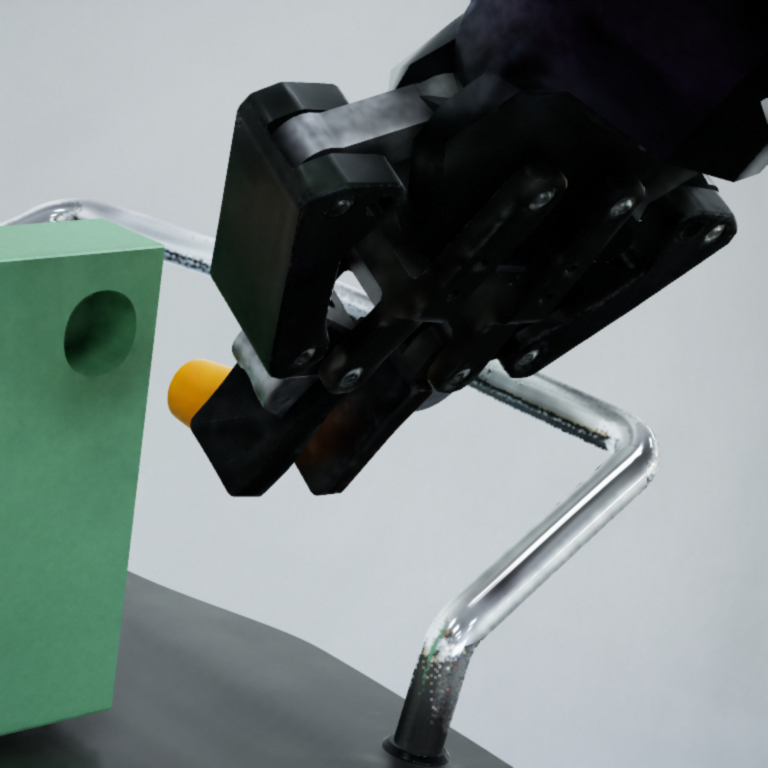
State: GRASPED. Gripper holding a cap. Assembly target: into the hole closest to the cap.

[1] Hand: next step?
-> Move the cap 2 mm toward the top of the picture and 6 mm to the near side. Then push it straight in.
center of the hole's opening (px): (100, 333)
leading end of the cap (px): (191, 389)
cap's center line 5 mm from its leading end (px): (206, 396)
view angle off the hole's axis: 42°
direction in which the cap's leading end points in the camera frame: [-0.69, -0.32, 0.65]
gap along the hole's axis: 30 mm
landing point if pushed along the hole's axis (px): (112, 350)
